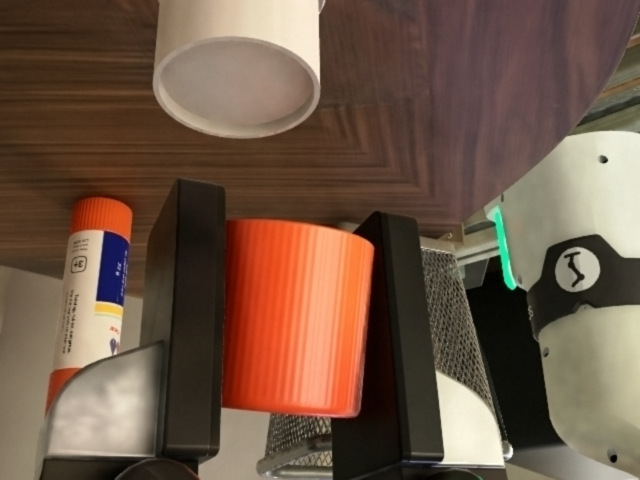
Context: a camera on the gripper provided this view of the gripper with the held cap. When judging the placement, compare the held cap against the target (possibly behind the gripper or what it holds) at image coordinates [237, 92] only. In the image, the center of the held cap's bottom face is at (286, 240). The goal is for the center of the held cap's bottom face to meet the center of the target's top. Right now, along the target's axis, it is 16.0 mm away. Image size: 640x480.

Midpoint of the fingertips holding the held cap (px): (278, 226)
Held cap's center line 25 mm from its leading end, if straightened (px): (287, 403)
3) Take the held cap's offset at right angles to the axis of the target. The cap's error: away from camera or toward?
Away from the camera.
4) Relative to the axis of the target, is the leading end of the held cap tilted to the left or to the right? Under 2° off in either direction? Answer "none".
Right
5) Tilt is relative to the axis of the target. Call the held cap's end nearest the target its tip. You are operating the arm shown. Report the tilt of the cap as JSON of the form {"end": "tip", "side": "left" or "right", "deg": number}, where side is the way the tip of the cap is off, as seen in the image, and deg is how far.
{"end": "tip", "side": "right", "deg": 5}
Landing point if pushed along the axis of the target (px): (286, 151)
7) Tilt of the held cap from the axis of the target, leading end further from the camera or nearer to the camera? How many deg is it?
Nearer, 14°
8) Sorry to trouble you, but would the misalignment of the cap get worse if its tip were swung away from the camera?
No
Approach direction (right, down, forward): [-0.02, -0.90, 0.43]
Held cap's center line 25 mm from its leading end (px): (269, 406)
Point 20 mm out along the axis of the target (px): (233, 216)
